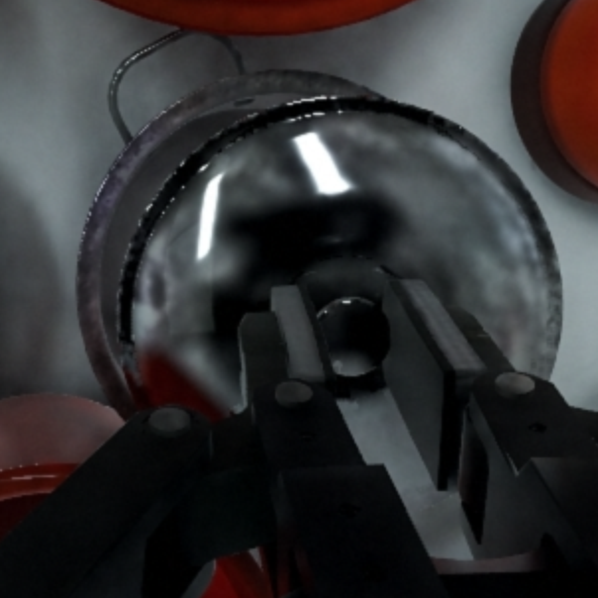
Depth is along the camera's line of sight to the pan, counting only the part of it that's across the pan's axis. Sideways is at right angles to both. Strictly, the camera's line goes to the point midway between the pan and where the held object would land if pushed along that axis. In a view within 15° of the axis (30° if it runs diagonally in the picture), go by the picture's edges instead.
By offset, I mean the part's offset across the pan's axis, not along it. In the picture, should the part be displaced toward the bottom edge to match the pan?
No
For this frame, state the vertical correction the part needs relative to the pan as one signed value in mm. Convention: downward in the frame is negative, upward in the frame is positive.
+3.7 mm
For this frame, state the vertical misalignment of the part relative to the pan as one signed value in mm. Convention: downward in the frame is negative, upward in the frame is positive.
-3.7 mm
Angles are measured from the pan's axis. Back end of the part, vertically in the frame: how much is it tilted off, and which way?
10.3°, down
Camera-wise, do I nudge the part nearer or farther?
nearer
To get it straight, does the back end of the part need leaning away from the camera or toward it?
Away from the camera
